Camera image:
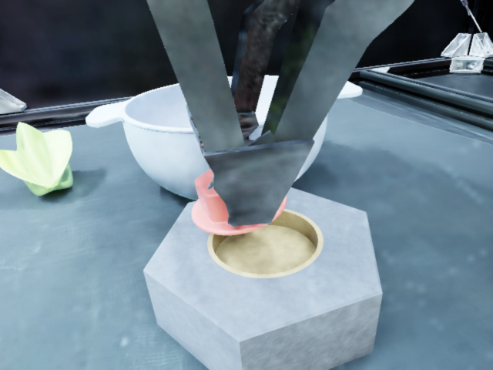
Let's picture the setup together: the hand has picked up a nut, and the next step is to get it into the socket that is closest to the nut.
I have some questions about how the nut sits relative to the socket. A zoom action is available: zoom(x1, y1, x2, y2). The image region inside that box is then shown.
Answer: zoom(190, 110, 440, 360)
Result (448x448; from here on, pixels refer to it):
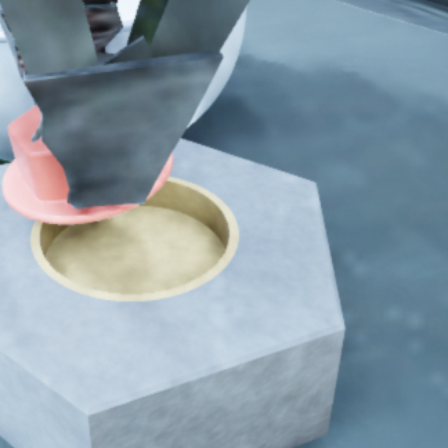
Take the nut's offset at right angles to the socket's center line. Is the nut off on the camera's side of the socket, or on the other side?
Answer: the other side
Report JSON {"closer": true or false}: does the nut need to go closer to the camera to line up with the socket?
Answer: {"closer": true}
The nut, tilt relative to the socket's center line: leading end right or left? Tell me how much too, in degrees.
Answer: 7° right
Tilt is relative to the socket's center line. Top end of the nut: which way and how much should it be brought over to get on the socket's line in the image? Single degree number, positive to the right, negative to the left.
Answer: 7°
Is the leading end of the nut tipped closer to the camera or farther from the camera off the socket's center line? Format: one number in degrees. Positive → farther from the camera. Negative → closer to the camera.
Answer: +1
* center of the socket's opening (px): (133, 228)
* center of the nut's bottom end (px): (88, 172)
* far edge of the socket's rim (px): (127, 178)
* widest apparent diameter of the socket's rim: 190 px
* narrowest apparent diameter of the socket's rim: 116 px
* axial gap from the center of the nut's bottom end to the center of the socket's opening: 10.9 mm
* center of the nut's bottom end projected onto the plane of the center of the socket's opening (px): (91, 217)
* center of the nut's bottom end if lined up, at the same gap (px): (131, 182)
